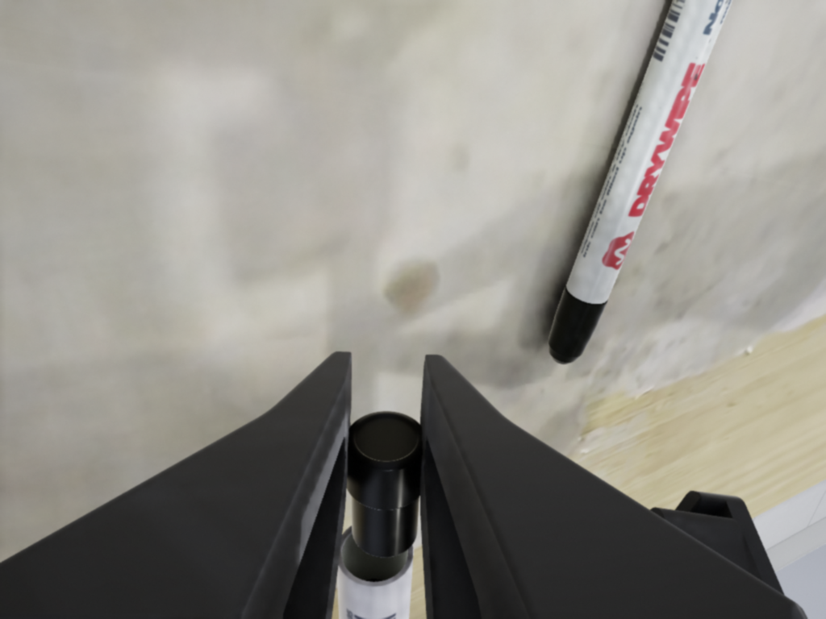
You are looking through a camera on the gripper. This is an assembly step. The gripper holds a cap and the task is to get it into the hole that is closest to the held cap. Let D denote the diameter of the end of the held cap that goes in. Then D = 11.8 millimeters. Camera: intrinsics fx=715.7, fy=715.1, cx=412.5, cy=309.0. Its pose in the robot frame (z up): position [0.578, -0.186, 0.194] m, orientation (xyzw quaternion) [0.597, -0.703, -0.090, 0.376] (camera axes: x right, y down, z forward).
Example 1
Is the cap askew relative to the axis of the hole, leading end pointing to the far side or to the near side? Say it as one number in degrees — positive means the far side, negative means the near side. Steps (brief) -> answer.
Leading end at (384, 531)
20 mm back along its center line: (386, 453)
If it were straight, that would be at (386, 460)
The difference has a component of 6.2 px to the far side
At about 4.77 px/mm, that's 6.2 / 4.77 = 1.3 mm
Its tail end leans asin(1.3 / 20) = 4° that way, so its leading end points to the near side
=> -4
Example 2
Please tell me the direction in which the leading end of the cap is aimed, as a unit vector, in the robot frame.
[-1.00, 0.07, 0.06]
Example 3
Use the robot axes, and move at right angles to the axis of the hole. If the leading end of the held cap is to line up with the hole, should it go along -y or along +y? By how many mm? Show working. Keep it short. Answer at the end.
Move right ≈ -1.7 mm, along [-0.04, -0.91, 0.40]
Move to the far side ≈ -1.9 mm, along [-0.02, -0.40, -0.92]
y: -1.7 × -0.91 + -1.9 × -0.4 = 2.3 mm
=> +y, 2.3 mm
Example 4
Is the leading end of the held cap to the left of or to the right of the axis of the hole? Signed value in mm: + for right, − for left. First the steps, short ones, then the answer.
Leading end at (384, 531), hole at (374, 550)
Gap along the axis ≈ 3.0 mm
Pushed straight in, it lands at (384, 541)
Its miss has a component of 9.5 px right
Scale that way ≈ 5.48 px/mm
Offset = 9.5 / 5.48 = 1.7 mm
=> 1.7
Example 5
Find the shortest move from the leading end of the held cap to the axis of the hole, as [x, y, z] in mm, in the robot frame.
[0.1, 2.4, 1.1]
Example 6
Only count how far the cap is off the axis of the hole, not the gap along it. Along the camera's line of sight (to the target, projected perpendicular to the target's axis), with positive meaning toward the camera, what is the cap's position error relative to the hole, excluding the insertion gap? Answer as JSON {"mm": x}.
{"mm": -1.9}
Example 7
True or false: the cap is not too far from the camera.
False
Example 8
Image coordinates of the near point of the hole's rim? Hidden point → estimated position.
(374, 581)
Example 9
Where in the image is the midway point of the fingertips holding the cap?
(387, 384)
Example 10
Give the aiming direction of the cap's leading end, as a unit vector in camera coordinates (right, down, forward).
[-0.03, 0.82, 0.57]
